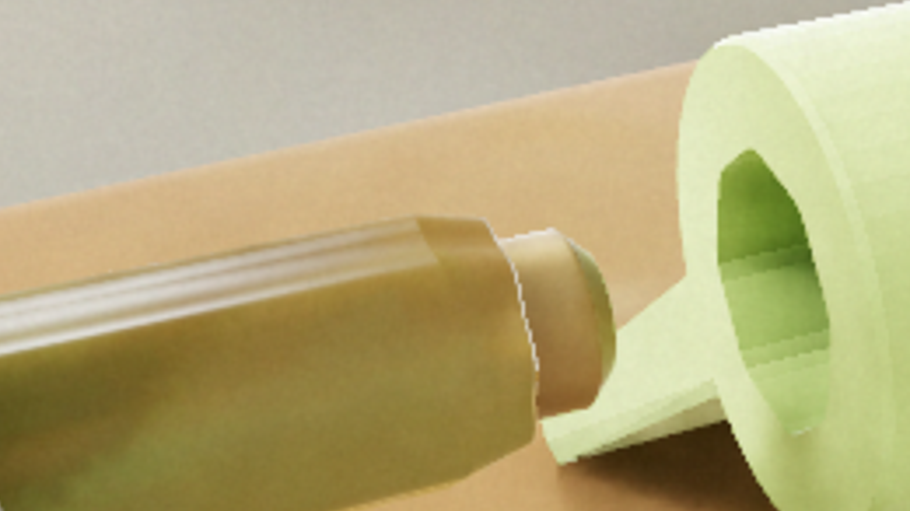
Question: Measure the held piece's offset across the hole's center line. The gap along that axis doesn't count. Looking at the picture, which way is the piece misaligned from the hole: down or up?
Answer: Up
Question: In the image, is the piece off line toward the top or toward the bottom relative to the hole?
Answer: Toward the top
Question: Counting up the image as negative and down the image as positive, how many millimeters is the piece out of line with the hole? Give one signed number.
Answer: -1.2 mm
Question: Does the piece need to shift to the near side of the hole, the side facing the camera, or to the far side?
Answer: far
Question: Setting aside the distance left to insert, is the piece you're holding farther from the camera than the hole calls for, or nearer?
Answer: Nearer
